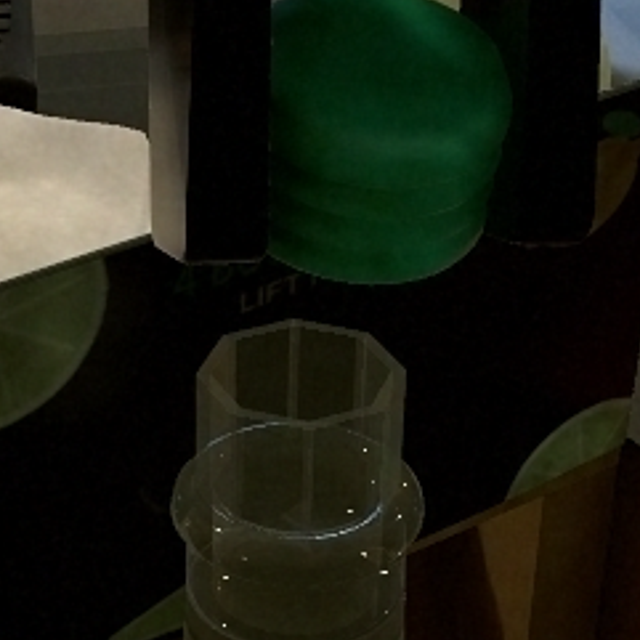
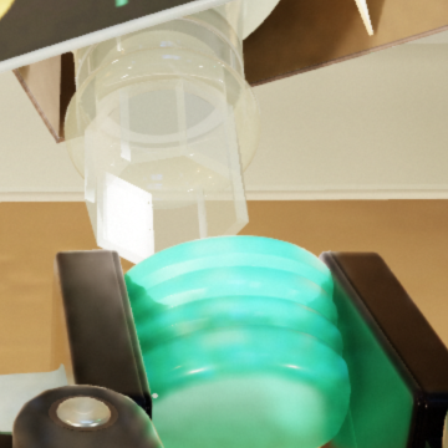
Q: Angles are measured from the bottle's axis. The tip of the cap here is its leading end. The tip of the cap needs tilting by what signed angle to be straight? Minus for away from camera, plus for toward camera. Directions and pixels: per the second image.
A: -13°

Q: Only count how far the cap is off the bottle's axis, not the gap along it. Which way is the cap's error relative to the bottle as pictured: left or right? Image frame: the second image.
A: Right

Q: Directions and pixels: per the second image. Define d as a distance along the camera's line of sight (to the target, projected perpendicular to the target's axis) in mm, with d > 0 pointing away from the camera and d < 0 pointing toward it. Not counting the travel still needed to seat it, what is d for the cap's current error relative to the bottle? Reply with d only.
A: -2

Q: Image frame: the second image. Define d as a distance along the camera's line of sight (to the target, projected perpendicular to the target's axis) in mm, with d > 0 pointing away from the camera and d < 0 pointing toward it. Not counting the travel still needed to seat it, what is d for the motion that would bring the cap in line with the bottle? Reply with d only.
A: 2

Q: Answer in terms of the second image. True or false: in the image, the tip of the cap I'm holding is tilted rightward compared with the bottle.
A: False
